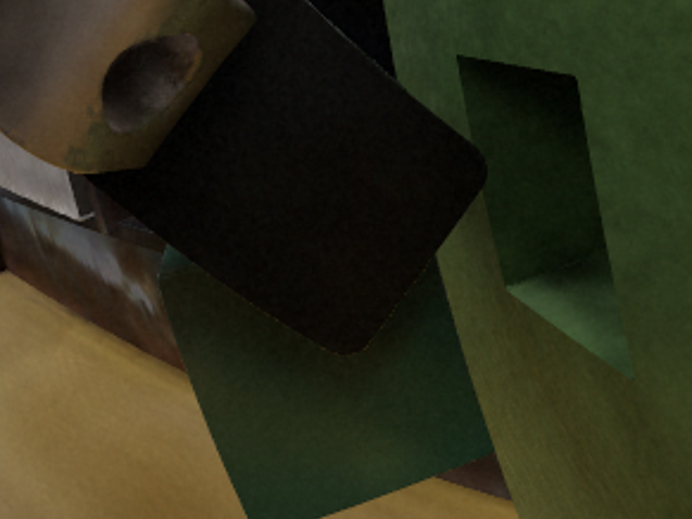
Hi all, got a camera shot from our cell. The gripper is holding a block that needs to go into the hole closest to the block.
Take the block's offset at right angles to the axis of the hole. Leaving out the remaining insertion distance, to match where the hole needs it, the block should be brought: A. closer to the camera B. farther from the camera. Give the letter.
A
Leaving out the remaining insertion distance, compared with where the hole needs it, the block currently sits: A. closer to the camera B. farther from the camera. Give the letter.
B
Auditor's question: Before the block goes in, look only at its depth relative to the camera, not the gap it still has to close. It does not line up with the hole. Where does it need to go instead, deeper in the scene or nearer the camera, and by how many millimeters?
Nearer the camera, 14 mm
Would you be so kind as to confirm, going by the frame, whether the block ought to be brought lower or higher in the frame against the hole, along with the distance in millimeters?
Higher, 6 mm
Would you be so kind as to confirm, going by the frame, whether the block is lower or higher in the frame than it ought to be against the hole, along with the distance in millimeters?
Lower, 6 mm
